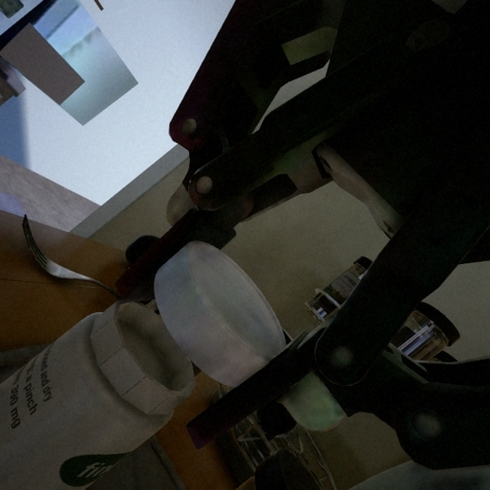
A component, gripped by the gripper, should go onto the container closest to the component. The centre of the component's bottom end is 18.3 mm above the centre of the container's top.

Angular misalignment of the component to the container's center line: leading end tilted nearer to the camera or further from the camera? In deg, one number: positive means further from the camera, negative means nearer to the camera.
13
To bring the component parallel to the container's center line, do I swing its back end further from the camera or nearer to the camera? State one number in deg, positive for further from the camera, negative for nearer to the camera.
13
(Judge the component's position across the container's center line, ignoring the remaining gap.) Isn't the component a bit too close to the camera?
Yes
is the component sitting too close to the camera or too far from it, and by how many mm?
too close to the camera, 5 mm
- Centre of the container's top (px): (157, 344)
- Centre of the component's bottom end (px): (209, 319)
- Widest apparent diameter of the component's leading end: 147 px
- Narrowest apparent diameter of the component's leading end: 68 px
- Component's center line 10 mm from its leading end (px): (234, 299)
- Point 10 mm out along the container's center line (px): (182, 323)
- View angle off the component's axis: 64°
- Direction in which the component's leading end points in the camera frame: [-0.74, 0.64, 0.22]
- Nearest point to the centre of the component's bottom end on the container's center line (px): (203, 306)
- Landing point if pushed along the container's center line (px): (160, 359)
